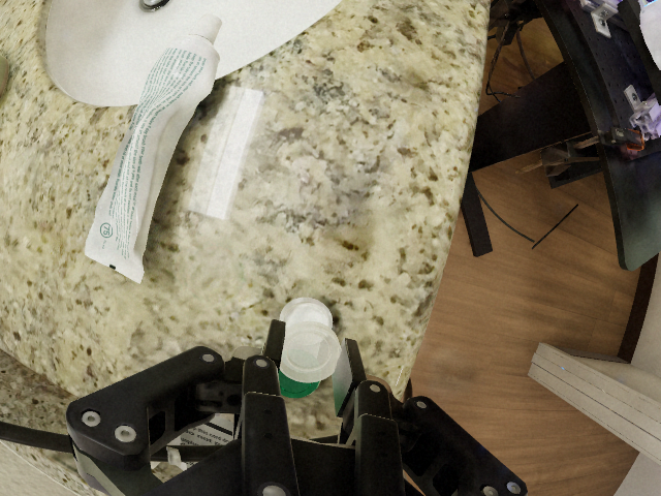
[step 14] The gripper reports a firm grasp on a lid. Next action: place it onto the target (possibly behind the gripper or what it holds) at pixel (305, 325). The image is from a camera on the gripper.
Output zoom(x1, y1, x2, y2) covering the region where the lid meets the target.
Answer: zoom(240, 290, 380, 430)
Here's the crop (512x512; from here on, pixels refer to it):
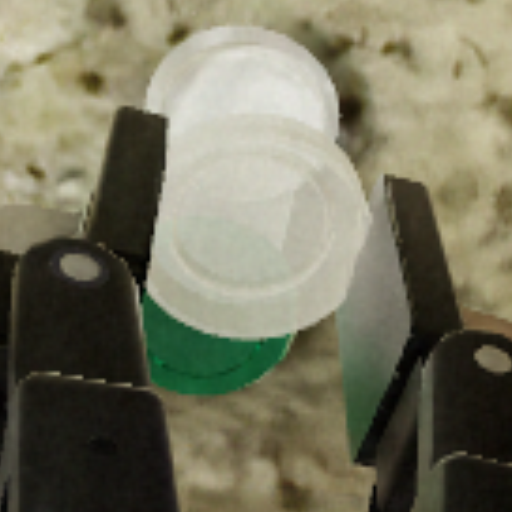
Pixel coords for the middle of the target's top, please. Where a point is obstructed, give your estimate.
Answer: (241,129)
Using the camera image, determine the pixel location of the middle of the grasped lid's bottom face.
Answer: (250,213)
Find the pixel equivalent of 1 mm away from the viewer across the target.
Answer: 6.0
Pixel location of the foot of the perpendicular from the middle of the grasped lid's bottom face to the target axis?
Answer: (238,194)
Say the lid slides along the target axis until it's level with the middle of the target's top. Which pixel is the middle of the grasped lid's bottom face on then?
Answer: (252,145)
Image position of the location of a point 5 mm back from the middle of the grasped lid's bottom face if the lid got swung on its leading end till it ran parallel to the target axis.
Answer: (250,226)
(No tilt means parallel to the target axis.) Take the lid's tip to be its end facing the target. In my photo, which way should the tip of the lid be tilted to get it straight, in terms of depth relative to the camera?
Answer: Away from the camera
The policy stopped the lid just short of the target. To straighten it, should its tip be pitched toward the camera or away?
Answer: Its tip should be pitched away from the camera.
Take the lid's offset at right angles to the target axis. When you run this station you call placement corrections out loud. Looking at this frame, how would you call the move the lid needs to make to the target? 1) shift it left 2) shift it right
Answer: 1
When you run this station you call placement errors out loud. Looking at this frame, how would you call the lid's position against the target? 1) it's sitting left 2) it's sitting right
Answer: 2
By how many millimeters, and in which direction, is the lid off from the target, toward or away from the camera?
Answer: 2.7 mm away from the camera
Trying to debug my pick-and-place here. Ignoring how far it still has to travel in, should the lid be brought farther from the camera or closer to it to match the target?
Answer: Closer
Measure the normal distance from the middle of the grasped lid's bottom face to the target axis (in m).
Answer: 0.0032 m
